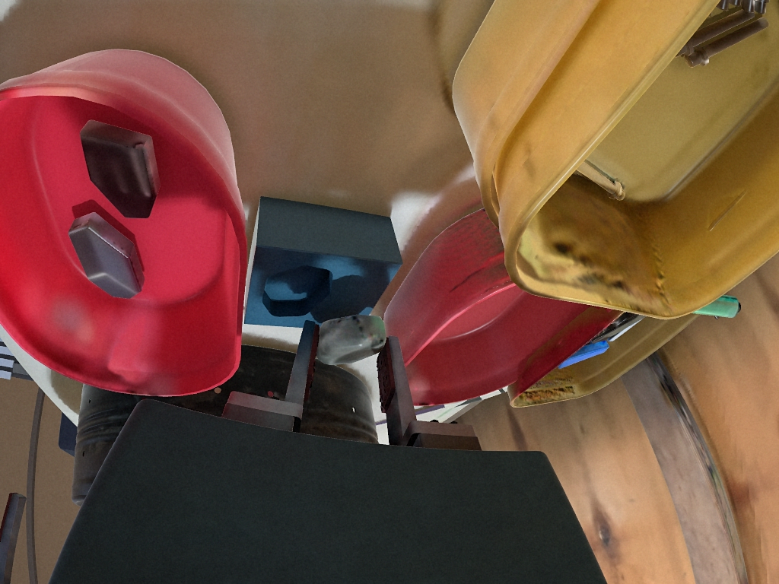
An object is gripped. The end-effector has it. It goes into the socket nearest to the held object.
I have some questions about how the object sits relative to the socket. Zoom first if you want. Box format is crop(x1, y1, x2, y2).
crop(200, 220, 450, 470)
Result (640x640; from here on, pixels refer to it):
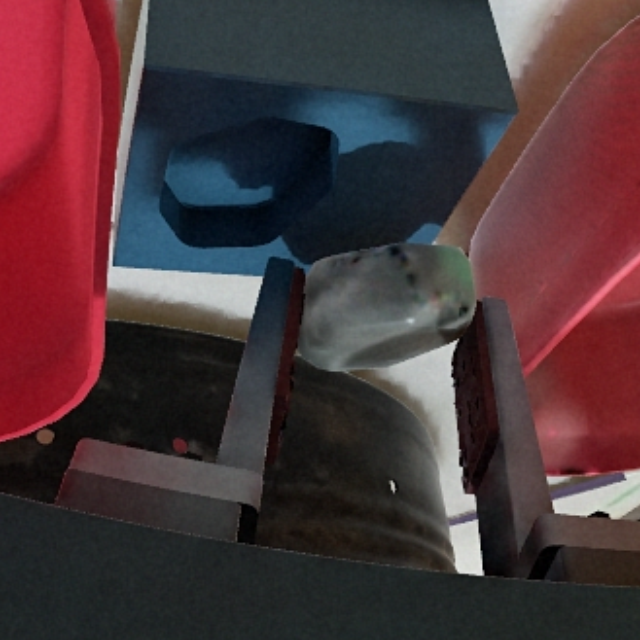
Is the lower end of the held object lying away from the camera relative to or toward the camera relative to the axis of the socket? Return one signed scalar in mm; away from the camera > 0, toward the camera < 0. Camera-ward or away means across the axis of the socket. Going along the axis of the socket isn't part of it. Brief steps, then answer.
Leading end at (376, 272), socket at (247, 189)
Gap along the axis ≈ 13.8 mm
Pushed straight in, it lands at (368, 217)
Its miss has a component of 39.3 px away from the camera
Scale that way ≈ 2.71 px/mm
Offset = 39.3 / 2.71 = 14.5 mm
So: 14.5
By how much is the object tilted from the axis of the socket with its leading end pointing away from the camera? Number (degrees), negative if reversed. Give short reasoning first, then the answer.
If it were straight, the object would be seen about 60° from end-on
It's seen about 72° from end-on
Its back end leans 72 - 60 = 12° away from the camera, so its leading end points toward the camera
So: -12
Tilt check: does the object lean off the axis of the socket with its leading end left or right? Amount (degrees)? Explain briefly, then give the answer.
Leading end at (376, 272)
10 mm back along its center line: (380, 318)
If it were straight, that would be at (382, 314)
The difference has a component of 1.6 px left
At about 4.87 px/mm, that's 1.6 / 4.87 = 0.3 mm
Its back end leans asin(0.3 / 10) = 2° that way, so its leading end points right
So: right, 2 deg
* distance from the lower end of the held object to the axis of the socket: 28.8 mm
